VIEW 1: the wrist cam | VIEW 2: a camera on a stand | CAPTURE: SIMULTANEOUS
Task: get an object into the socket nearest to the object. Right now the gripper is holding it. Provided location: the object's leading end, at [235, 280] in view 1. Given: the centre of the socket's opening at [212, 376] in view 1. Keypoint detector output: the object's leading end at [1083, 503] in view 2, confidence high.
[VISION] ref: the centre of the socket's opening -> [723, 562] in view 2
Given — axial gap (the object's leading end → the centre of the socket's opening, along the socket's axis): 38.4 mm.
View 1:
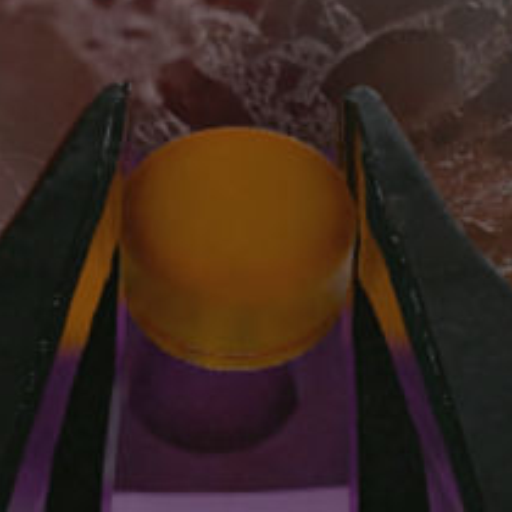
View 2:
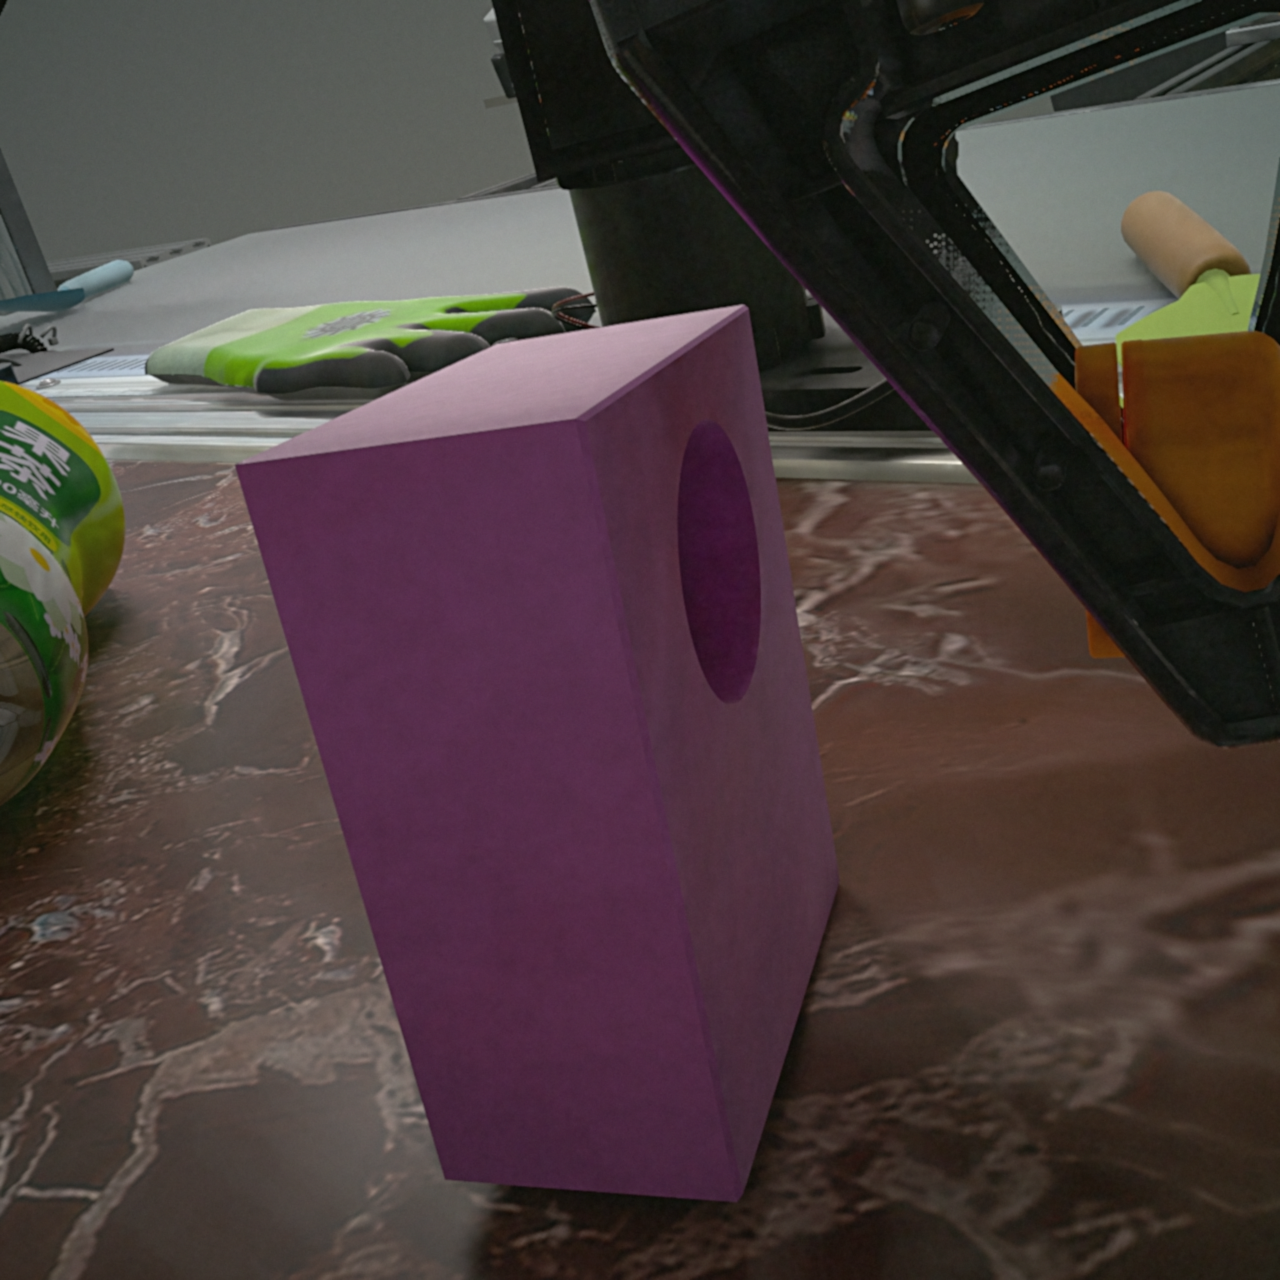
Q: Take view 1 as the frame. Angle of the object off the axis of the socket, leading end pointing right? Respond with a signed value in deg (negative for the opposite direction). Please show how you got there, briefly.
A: Leading end at [235, 280]
10 mm back along its center line: [236, 236]
If it were straight, that would be at [236, 238]
The difference has a component of 0.2 px right
At about 7.83 px/mm, that's 0.2 / 7.83 = 0.0 mm
Its back end leans asin(0.0 / 10) = 0° that way
Answer: 0
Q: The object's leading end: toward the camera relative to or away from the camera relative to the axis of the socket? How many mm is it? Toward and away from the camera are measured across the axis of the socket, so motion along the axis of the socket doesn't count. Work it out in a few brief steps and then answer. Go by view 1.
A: View 1: leading end at [235, 280], socket at [212, 376]
View 2: leading end at [1083, 503], socket at [723, 562]
Let g be the gap along the axis, d the offset away from view 1's camera, and s the offset to the right in view 1
s ≈ 3.5 mm
In view 1 it looks 14.0 mm out along the axis: 0.45 g + 0.89 d - 0.02 s = 14.0
In view 2 it looks 35.7 mm out along the axis: 0.96 g + 0.07 d - 0.27 s = 35.7
Solving: g = 38.4 mm, d = -3.6 mm
Answer: toward, 3.6 mm
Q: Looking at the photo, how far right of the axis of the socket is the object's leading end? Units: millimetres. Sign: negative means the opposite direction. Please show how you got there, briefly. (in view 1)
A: Leading end at [235, 280], socket at [212, 376]
Gap along the axis ≈ 38.4 mm
Pushed straight in, it lands at [232, 393]
Its miss has a component of 20.3 px right
Scale that way ≈ 5.77 px/mm
Offset = 20.3 / 5.77 = 3.5 mm
Answer: 3.5
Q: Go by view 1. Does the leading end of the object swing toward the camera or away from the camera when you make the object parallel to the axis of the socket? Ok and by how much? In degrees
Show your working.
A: Leading end at [235, 280]
10 mm back along its center line: [236, 236]
If it were straight, that would be at [236, 238]
The difference has a component of 1.5 px away from the camera
At about 5.89 px/mm, that's 1.5 / 5.89 = 0.3 mm
Its back end leans asin(0.3 / 10) = 2° that way, so its leading end points toward the camera
Answer: away, 2°
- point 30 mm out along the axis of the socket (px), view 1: [210, 291]
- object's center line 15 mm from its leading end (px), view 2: [1250, 491]
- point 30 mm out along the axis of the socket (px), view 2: [1001, 536]
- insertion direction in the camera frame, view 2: [-0.94, 0.07, 0.34]
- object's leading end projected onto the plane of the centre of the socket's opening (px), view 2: [710, 540]
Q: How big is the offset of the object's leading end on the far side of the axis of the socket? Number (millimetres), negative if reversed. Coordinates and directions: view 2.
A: -4.3
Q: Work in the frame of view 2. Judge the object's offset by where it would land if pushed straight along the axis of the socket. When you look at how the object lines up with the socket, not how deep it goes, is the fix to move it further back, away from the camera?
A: Yes
